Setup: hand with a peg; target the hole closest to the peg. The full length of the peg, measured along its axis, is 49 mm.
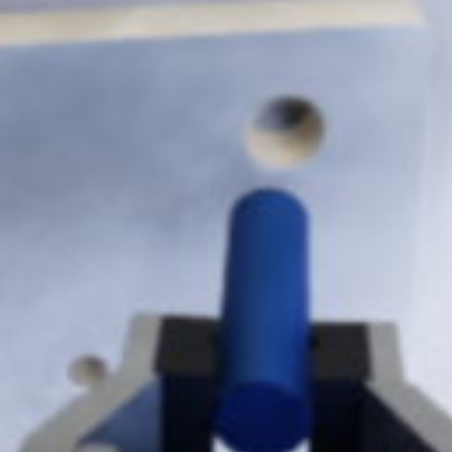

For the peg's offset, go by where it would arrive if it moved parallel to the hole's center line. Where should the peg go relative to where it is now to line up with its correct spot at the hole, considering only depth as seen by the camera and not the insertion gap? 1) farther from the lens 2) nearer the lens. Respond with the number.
2
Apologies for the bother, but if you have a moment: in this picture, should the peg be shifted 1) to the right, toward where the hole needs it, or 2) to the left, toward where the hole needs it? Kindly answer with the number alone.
1
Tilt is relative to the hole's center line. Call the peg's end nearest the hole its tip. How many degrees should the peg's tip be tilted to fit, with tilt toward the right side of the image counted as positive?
-10°
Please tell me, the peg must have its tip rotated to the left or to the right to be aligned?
To the left.
